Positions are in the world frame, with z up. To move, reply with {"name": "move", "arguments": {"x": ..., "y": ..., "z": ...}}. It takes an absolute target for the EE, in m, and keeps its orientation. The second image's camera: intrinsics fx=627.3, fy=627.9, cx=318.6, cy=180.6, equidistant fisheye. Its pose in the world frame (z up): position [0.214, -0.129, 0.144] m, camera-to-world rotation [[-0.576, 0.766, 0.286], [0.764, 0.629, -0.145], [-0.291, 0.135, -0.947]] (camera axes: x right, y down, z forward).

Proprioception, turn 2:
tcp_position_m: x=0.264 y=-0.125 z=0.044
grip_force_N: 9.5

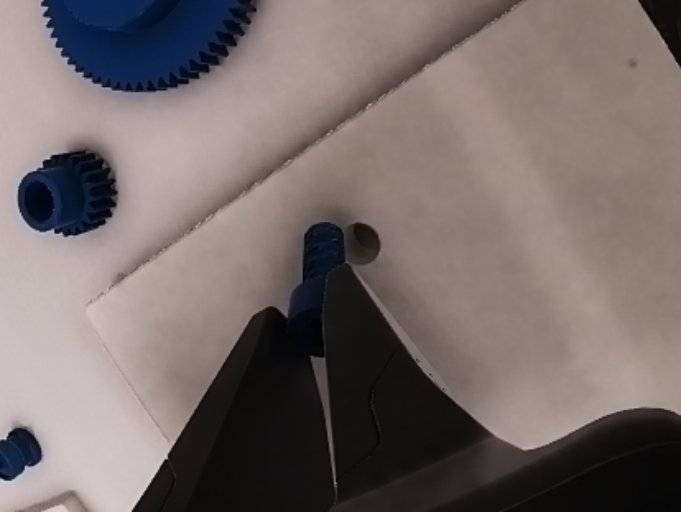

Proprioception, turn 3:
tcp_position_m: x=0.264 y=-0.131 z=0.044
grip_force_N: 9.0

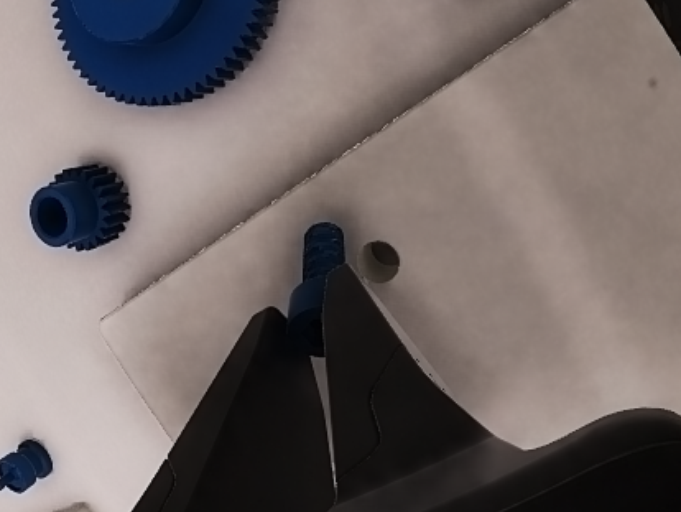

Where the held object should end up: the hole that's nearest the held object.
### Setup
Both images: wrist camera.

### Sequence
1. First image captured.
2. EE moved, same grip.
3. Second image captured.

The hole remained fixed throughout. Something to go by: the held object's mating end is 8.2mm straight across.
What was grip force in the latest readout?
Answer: 9.0 N
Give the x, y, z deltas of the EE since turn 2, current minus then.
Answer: x=0.000 y=-0.006 z=0.000
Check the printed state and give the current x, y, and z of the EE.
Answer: x=0.264 y=-0.131 z=0.044
